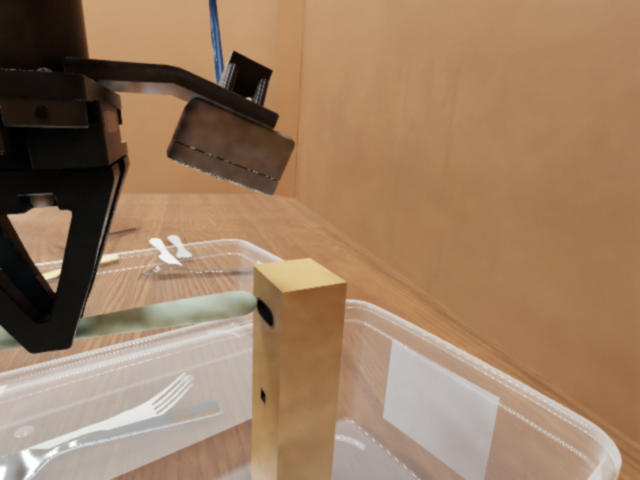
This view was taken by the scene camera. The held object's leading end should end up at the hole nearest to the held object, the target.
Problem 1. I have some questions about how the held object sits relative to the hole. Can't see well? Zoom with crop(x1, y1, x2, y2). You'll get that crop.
crop(90, 210, 310, 430)
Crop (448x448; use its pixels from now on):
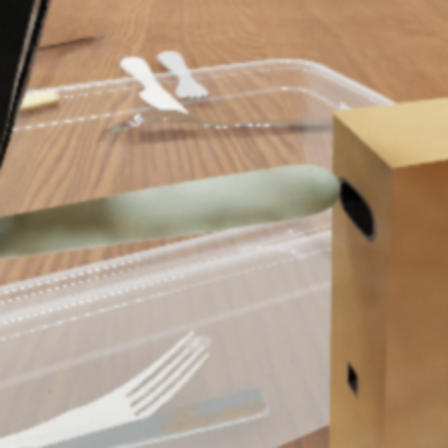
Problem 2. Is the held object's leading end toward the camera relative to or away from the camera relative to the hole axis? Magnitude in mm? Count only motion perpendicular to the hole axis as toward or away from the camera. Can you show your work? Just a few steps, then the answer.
Leading end at (337, 183), hole at (356, 208)
Gap along the axis ≈ 3.0 mm
Pushed straight in, it lands at (348, 182)
Its miss has a component of 3.6 px away from the camera
Scale that way ≈ 1.29 px/mm
Offset = 3.6 / 1.29 = 2.8 mm
Answer: Away, 2.8 mm
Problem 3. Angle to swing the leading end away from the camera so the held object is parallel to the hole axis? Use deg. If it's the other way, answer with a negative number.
-1
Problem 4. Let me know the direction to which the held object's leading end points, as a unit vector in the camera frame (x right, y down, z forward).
[0.87, -0.08, 0.49]
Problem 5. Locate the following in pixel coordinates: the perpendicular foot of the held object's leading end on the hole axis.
(345, 210)
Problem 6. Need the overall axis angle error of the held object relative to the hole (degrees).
1 degree
